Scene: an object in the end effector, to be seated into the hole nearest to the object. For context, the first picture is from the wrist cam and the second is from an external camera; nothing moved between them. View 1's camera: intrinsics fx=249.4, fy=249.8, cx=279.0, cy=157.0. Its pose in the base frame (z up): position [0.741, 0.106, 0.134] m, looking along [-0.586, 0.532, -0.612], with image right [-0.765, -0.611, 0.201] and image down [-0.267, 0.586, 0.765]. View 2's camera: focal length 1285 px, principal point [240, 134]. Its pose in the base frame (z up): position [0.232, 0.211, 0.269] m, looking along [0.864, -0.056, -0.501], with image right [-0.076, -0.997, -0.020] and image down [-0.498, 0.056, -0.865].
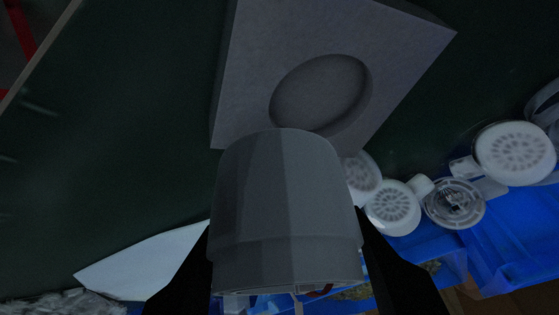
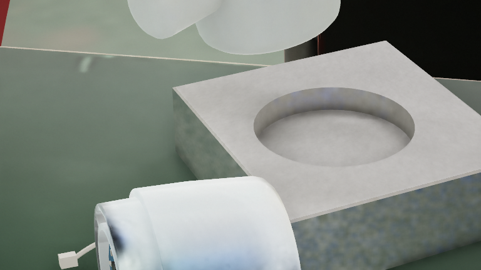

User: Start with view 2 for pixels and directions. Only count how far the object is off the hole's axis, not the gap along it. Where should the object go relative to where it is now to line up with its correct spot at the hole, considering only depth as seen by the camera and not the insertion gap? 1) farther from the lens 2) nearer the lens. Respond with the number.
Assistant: 2
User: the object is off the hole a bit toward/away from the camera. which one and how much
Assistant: away, 20.5 mm
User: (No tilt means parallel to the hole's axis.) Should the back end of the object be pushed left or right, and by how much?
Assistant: Right, 10.6°
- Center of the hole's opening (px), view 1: [321, 104]
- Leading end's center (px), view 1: [277, 158]
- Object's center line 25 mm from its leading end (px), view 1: [282, 209]
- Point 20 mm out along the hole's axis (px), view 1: [332, 129]
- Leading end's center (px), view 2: [271, 24]
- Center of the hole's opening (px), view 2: [333, 124]
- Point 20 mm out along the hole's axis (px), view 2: [334, 77]
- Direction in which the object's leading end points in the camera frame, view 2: [0.20, 0.85, 0.49]
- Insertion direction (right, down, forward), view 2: [0.02, 0.87, 0.50]
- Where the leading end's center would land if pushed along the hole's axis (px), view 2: [271, 98]
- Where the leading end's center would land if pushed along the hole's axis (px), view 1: [266, 114]
